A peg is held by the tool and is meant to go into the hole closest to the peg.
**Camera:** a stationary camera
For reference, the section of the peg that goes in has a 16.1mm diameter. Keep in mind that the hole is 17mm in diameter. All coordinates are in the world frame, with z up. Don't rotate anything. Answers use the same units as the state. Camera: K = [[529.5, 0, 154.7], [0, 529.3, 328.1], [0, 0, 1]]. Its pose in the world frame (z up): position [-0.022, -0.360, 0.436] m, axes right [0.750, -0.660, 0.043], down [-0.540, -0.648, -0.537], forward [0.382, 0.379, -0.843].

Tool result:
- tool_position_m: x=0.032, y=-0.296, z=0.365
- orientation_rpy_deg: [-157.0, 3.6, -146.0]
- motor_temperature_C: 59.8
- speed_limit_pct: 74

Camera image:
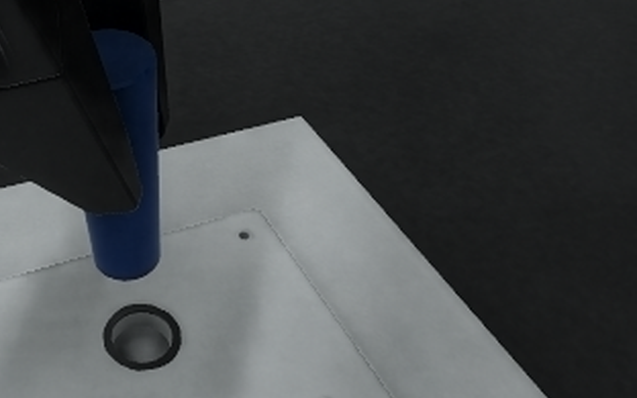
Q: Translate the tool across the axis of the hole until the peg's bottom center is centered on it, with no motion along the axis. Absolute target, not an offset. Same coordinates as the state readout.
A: x=0.032, y=-0.303, z=0.365

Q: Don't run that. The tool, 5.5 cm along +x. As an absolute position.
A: x=0.087, y=-0.296, z=0.365

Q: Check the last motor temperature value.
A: 59.8 C
